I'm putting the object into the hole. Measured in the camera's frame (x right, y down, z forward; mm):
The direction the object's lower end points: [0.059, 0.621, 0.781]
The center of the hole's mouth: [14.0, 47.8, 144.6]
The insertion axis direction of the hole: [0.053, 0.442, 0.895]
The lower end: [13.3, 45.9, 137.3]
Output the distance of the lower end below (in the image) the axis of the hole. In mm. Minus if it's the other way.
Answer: 1.5
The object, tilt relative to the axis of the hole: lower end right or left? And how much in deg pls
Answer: 0 degrees
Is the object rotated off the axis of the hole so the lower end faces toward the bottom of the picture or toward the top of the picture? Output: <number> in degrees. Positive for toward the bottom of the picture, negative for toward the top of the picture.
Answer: 12
